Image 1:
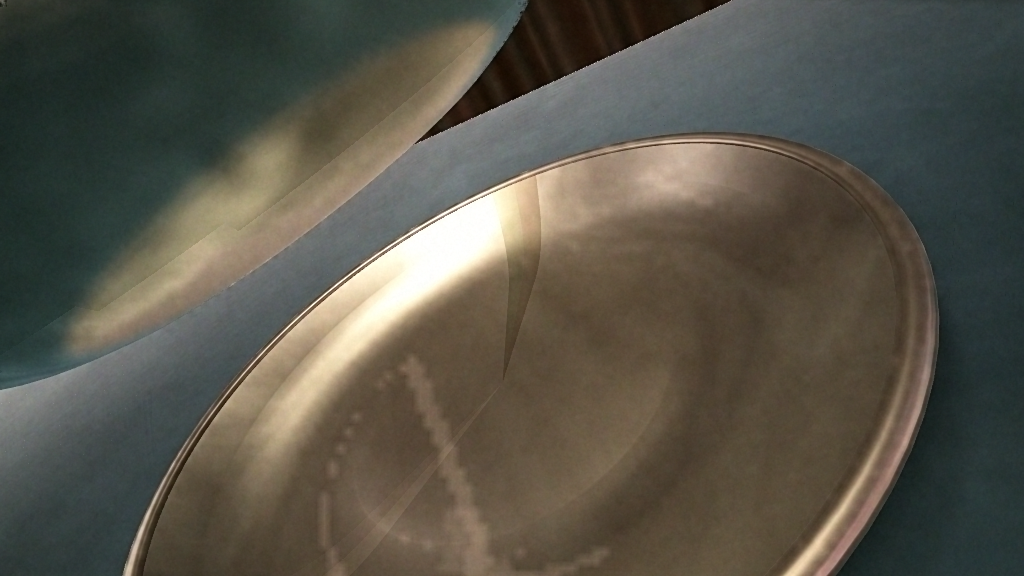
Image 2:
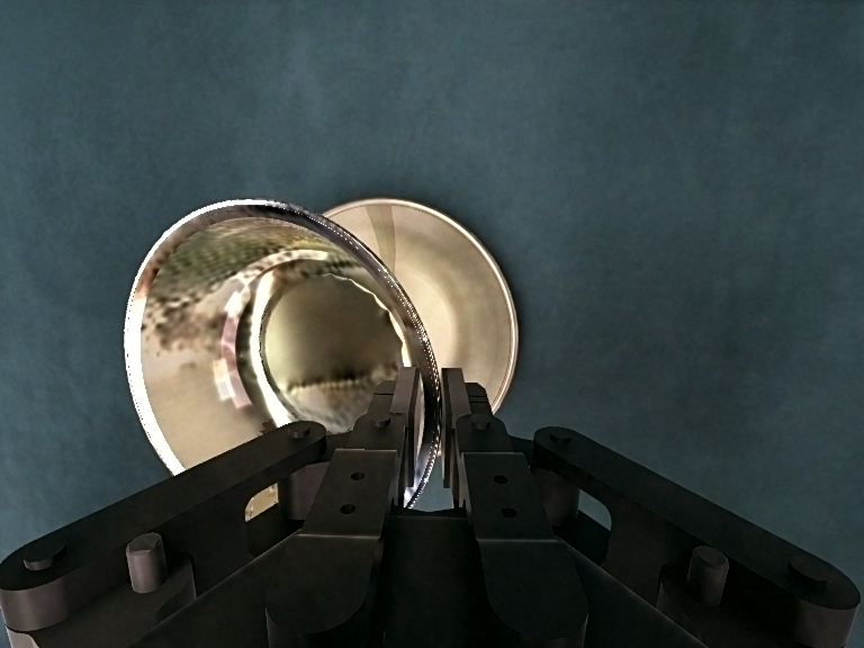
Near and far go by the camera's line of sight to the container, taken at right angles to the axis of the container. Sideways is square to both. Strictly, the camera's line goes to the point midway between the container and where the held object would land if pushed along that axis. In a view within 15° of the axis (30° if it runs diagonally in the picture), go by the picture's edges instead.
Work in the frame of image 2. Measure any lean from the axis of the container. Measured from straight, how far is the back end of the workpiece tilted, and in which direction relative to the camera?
5°, away from the camera
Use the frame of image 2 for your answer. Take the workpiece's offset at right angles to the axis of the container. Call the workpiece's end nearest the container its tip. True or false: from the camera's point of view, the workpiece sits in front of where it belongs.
False
